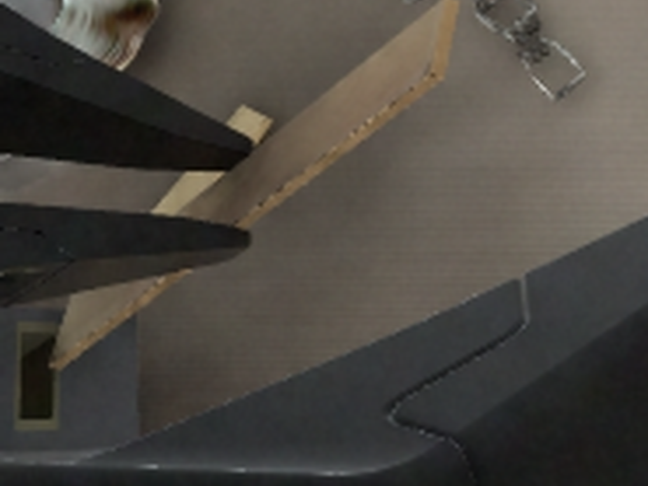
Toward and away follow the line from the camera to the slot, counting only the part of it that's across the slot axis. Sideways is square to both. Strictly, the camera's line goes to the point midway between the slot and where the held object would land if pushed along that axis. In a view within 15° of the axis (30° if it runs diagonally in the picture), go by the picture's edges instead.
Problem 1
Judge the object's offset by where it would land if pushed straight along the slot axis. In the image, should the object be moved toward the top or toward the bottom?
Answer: Bottom
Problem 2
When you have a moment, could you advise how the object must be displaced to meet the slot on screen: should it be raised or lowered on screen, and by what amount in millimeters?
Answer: Lowered, 4.3 mm
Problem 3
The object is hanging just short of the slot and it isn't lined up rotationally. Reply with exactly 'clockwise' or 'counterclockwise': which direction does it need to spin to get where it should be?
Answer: counterclockwise
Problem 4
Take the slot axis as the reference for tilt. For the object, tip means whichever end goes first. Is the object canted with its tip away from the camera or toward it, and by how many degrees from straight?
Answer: Tip away from the camera, 7°
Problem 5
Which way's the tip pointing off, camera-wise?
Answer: Away from the camera.
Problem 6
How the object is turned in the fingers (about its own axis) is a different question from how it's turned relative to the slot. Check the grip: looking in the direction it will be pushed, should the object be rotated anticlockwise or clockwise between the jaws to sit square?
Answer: It should be rotated anticlockwise between the jaws.
